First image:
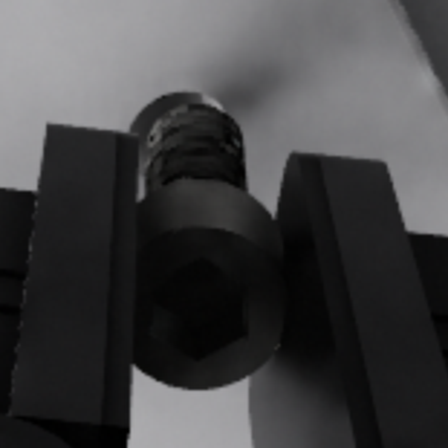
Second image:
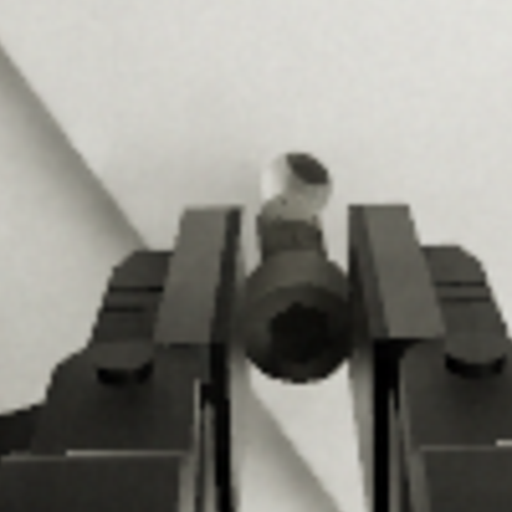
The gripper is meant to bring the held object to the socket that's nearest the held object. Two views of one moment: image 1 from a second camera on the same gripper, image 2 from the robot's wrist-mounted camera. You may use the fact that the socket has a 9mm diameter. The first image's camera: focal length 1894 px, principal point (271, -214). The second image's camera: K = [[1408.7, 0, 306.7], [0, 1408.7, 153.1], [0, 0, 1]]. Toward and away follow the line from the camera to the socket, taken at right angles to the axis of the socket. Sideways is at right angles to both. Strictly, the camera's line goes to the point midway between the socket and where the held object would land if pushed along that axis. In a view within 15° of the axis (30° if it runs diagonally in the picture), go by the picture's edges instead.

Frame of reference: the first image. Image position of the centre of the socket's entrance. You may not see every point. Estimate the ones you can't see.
(179, 138)
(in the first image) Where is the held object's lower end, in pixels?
(195, 145)
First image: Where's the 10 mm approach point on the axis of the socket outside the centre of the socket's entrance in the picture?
(207, 200)
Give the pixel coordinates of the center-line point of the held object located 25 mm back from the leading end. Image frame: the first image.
(199, 288)
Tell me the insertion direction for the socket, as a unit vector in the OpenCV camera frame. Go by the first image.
[-0.28, -0.35, 0.89]
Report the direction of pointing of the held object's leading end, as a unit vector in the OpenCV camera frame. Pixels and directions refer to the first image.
[-0.05, -0.22, 0.97]
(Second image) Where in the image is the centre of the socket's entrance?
(296, 185)
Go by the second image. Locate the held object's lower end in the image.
(289, 221)
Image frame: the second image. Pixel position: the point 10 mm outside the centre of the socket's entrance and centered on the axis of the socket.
(278, 211)
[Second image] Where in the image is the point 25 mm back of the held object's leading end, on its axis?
(298, 320)
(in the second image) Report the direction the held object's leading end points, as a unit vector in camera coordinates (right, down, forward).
[-0.05, -0.39, 0.92]
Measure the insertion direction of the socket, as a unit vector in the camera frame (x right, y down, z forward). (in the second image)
[0.21, -0.29, 0.93]
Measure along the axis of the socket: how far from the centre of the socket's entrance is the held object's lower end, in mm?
5.8 mm
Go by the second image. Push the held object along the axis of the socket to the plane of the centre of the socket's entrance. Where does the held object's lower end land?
(299, 206)
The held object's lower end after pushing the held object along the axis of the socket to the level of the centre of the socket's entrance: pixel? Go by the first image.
(178, 111)
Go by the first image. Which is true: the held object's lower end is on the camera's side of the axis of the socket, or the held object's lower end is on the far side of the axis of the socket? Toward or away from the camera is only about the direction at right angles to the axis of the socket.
camera's side
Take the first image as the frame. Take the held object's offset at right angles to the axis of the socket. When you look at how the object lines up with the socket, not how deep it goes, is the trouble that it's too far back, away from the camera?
No
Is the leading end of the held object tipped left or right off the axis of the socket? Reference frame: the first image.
right
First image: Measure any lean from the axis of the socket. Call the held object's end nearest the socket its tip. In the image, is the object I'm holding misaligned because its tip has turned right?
Yes
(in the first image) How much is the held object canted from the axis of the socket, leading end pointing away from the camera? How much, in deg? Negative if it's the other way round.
+12.8
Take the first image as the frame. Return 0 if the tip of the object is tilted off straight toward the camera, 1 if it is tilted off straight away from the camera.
1
